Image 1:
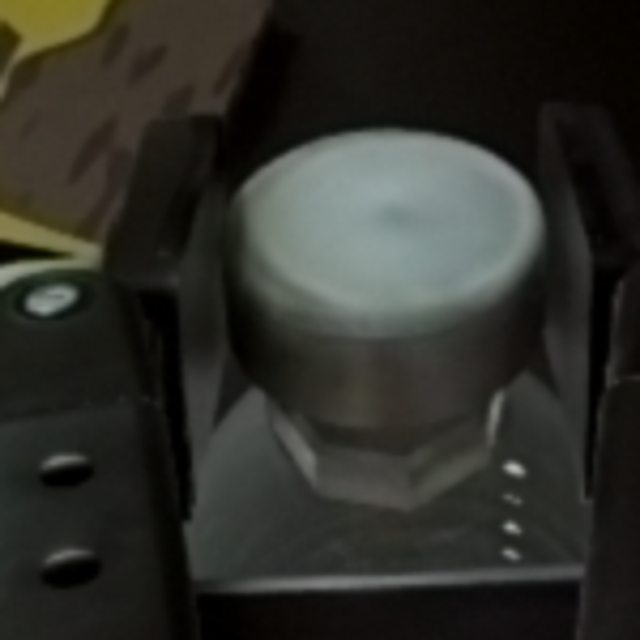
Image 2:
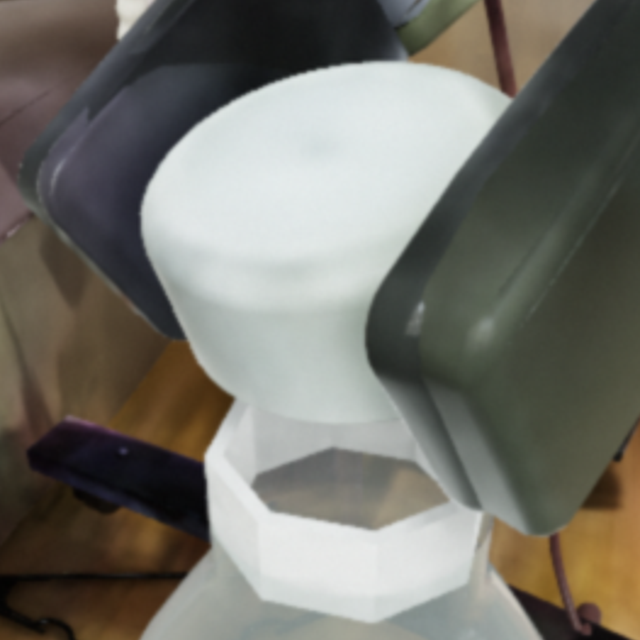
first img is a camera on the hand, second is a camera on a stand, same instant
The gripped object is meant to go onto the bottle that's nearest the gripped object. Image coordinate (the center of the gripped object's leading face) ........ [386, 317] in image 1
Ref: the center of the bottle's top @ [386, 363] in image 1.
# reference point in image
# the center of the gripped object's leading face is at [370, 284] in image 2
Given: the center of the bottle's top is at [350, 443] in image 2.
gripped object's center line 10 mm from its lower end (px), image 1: [382, 233]
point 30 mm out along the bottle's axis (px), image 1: [374, 180]
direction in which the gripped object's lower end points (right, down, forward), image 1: [0.01, 0.83, 0.56]
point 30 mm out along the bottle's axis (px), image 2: [330, 81]
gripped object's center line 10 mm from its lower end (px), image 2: [339, 176]
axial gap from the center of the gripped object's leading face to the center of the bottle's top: 13.1 mm
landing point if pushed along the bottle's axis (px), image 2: [372, 425]
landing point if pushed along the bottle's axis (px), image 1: [391, 390]
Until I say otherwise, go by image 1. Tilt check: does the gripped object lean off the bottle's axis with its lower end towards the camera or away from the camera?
towards
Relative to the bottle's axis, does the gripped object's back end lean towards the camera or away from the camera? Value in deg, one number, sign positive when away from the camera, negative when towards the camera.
15.6
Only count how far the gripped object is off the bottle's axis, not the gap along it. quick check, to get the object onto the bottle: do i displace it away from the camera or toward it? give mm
away from the camera, 3.2 mm
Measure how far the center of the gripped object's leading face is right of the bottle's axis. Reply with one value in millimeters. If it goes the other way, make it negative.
0.3
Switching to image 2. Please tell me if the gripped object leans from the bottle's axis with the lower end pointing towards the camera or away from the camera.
away
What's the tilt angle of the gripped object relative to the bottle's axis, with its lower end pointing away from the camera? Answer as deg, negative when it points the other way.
11.5
